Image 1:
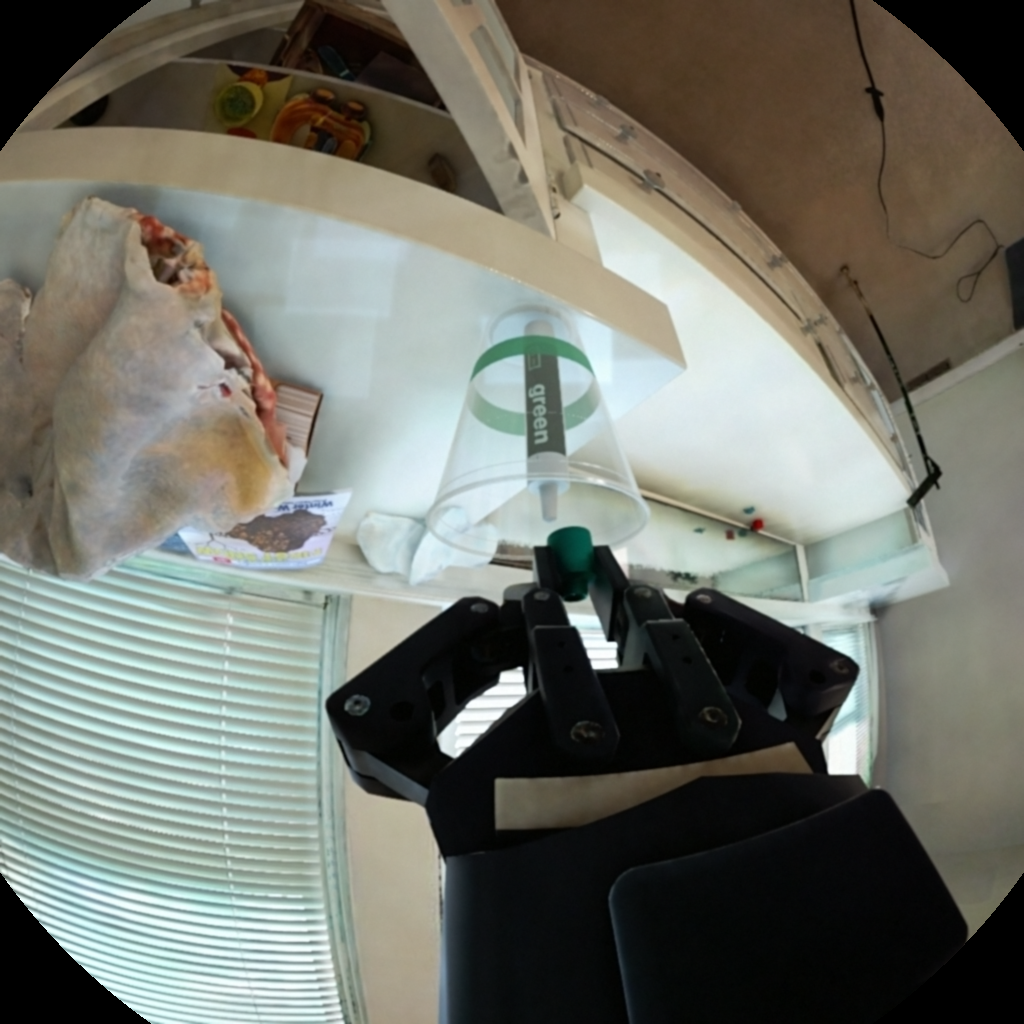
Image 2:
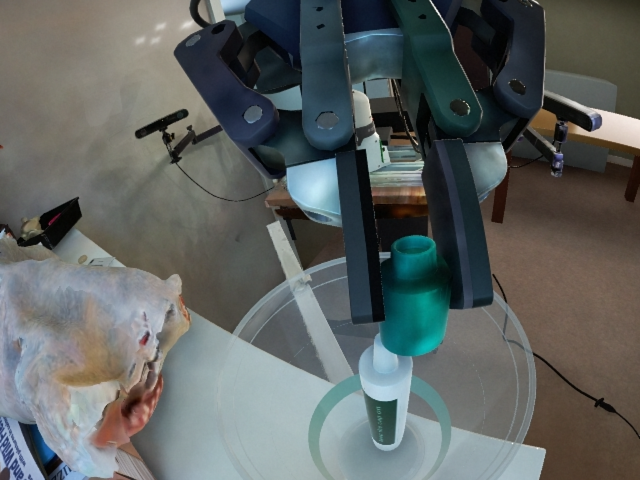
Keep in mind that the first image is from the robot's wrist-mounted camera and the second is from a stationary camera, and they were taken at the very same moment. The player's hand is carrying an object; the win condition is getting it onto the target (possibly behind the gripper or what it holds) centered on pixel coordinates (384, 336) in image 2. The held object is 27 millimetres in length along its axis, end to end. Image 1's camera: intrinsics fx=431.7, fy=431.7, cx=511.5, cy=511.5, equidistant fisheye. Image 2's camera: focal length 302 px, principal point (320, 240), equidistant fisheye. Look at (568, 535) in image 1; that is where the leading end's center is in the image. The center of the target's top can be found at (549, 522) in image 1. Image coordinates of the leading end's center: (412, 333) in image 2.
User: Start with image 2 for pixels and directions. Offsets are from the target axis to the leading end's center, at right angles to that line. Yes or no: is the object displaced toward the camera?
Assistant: Yes
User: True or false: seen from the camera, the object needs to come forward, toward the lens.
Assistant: False
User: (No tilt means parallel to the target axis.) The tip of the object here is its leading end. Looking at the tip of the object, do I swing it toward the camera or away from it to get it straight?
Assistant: Away
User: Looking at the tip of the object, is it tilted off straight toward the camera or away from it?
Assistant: Toward
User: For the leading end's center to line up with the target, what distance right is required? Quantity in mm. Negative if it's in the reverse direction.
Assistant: -8.1
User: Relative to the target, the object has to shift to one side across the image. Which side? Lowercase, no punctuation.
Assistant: left
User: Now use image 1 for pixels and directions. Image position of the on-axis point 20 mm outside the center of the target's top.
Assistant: (551, 570)
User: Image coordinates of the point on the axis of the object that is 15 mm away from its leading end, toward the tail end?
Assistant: (571, 569)
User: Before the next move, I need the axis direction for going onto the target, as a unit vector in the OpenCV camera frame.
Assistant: [-0.01, -0.92, 0.39]
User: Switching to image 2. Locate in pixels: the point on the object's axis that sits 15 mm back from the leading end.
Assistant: (413, 289)
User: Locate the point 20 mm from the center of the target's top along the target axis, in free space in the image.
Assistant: (380, 289)
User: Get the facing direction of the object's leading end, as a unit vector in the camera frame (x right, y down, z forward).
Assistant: [0.17, 0.89, 0.42]
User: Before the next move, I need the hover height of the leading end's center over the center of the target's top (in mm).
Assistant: 4.6
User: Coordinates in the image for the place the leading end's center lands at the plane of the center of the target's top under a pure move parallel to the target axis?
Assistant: (412, 343)
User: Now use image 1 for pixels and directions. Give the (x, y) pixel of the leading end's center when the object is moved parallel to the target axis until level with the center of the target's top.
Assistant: (567, 525)
